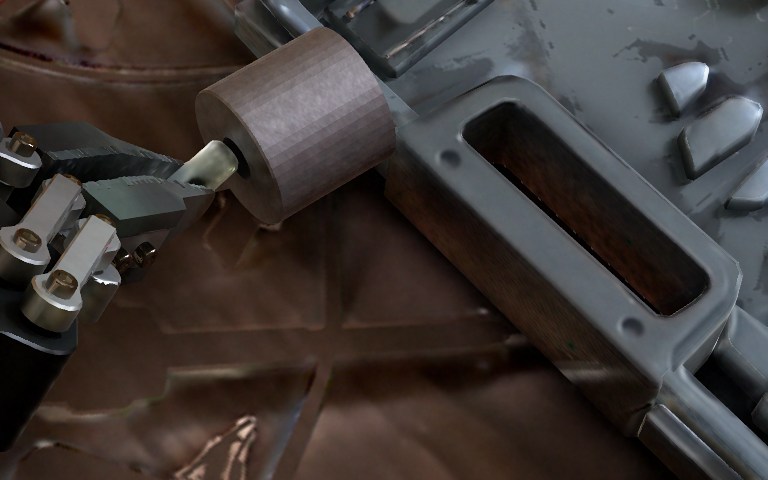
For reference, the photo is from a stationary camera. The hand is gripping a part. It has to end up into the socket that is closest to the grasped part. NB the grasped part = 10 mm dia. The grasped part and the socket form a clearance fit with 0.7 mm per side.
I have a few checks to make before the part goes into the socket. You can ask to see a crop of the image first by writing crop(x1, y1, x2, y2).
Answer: crop(150, 90, 260, 200)
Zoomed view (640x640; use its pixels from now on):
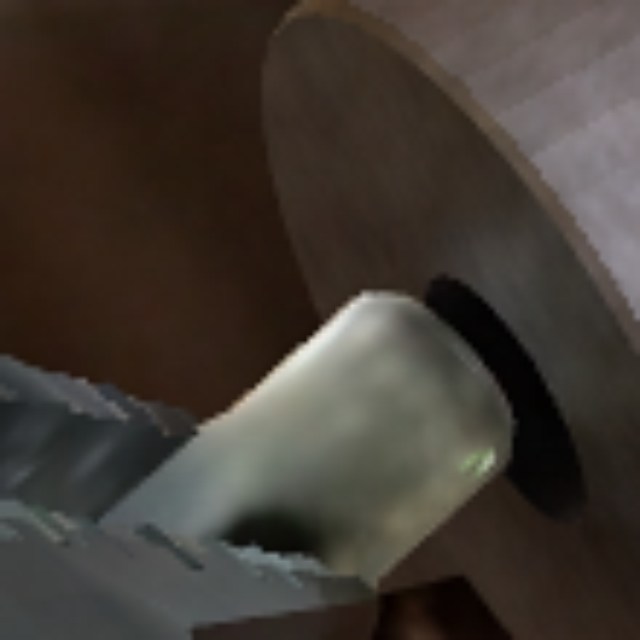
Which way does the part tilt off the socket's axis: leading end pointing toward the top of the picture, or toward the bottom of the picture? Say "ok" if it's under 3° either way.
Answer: up
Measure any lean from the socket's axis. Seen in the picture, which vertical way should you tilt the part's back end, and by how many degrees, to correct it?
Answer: Up, 11°
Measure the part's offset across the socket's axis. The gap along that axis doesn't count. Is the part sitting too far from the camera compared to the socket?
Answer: No
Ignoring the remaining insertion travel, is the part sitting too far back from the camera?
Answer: No.
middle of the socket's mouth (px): (505, 400)
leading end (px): (447, 366)
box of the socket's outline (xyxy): [425, 275, 585, 524]
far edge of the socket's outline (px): (467, 421)
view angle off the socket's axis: 72°
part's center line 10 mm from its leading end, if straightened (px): (239, 485)
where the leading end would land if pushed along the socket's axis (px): (488, 343)
